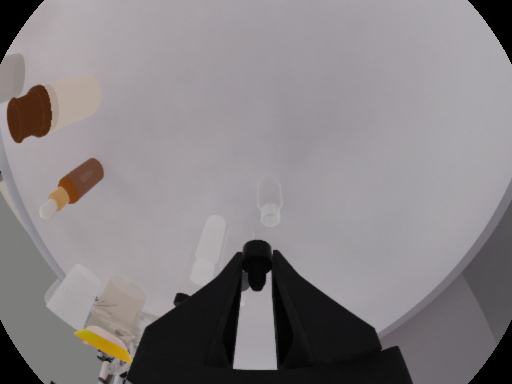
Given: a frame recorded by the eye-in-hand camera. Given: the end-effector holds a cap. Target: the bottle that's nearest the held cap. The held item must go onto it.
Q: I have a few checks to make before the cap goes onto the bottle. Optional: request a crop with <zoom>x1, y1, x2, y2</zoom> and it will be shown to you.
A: <zoom>180, 210, 320, 350</zoom>
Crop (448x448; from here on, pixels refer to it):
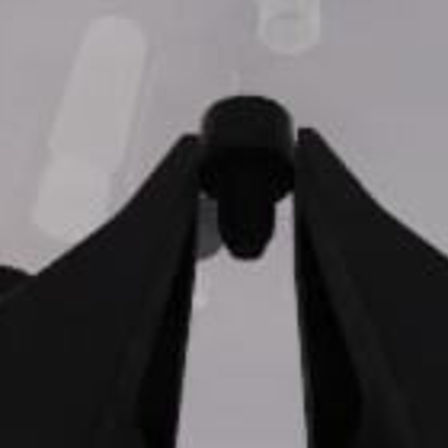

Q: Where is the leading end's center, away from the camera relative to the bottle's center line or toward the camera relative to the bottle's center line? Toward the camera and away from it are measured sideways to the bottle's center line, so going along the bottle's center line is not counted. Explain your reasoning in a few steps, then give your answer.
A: Leading end at (246,128), bottle at (289,30)
Gap along the axis ≈ 21.6 mm
Pushed straight on, it lands at (249,55)
Its miss has a component of 25.0 px away from the camera
Scale that way ≈ 3.48 px/mm
Offset = 25.0 / 3.48 = 7.2 mm
Final answer: away

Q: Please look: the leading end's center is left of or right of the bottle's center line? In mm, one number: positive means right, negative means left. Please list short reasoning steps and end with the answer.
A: Leading end at (246,128), bottle at (289,30)
Gap along the axis ≈ 21.6 mm
Pushed straight on, it lands at (249,55)
Its miss has a component of 40.0 px left
Scale that way ≈ 4.61 px/mm
Offset = 40.0 / 4.61 = 8.7 mm
Final answer: -8.7
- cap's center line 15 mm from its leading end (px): (245,187)
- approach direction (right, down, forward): [0.03, -0.52, 0.85]
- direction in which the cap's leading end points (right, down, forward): [0.02, -0.48, 0.88]
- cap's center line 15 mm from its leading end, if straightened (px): (244,189)
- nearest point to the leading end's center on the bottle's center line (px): (292,103)
